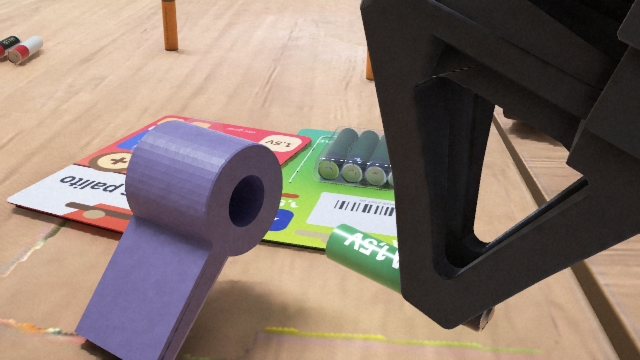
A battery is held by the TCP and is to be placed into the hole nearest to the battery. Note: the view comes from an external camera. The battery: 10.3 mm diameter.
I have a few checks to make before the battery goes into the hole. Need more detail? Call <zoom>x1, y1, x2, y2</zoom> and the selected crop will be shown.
<zoom>150, 30, 480, 360</zoom>
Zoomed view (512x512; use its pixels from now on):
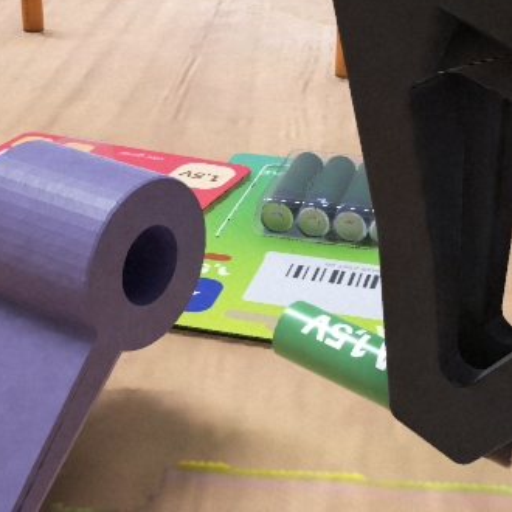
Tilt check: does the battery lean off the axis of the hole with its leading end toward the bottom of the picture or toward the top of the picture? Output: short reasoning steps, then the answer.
Leading end at [288, 327]
10 mm back along its center line: [337, 350]
If it were straight, that would be at [338, 345]
The difference has a component of 5.6 px toward the bottom of the picture
At about 6.09 px/mm, that's 5.6 / 6.09 = 0.9 mm
Its rear end leans asin(0.9 / 10) = 5° that way, so its leading end points toward the top of the picture
Final answer: up
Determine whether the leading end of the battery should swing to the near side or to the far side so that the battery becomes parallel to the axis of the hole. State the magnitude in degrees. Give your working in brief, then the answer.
If it were straight, the battery would be seen about 61° from end-on
It's seen about 65° from end-on
Its rear end leans 65 - 61 = 4° to the far side, so its leading end points to the near side
Final answer: far side, 4 degrees
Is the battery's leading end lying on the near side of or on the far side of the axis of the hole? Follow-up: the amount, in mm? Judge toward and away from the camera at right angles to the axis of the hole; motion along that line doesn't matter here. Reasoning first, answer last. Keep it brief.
Leading end at [288, 327], hole at [150, 265]
Gap along the axis ≈ 34.6 mm
Pushed straight in, it lands at [134, 272]
Its miss has a component of 13.3 px to the near side
Scale that way ≈ 3.23 px/mm
Offset = 13.3 / 3.23 = 4.1 mm
Final answer: near side, 4.1 mm
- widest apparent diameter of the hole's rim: 85 px
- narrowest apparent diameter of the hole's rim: 50 px
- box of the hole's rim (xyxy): [122, 224, 177, 306]
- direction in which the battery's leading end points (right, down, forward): [-0.81, -0.35, 0.47]
